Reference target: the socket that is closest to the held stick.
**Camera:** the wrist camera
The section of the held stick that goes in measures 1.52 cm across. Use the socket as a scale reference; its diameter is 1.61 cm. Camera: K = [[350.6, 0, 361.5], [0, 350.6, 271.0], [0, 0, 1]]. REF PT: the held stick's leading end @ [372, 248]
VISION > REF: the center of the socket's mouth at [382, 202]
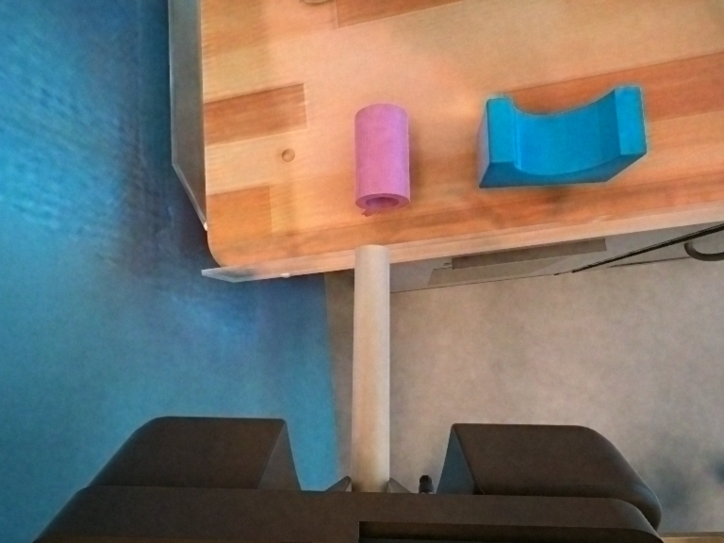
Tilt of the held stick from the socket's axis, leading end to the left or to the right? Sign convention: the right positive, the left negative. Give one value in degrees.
1

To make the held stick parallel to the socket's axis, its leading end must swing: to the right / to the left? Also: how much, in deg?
1° left

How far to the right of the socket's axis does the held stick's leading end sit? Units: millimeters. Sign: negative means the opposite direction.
-4.7

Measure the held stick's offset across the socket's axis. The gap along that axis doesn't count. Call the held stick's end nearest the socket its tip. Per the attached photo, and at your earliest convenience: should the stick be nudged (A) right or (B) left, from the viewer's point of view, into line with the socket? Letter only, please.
A

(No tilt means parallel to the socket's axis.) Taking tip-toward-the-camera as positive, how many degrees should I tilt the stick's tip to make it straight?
3 degrees

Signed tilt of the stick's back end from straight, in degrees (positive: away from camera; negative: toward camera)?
-3°

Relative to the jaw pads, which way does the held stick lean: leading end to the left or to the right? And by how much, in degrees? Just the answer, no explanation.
0°

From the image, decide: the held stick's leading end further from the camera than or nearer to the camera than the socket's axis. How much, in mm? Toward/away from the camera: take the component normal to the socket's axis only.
11.2 mm nearer
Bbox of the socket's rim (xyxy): [365, 197, 399, 208]
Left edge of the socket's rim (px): [365, 203]
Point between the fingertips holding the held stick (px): [367, 486]
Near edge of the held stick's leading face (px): [372, 244]
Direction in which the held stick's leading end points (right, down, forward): [0.02, -0.98, 0.18]
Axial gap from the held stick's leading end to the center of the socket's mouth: 24.4 mm
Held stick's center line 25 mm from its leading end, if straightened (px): [372, 306]
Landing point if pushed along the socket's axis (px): [371, 194]
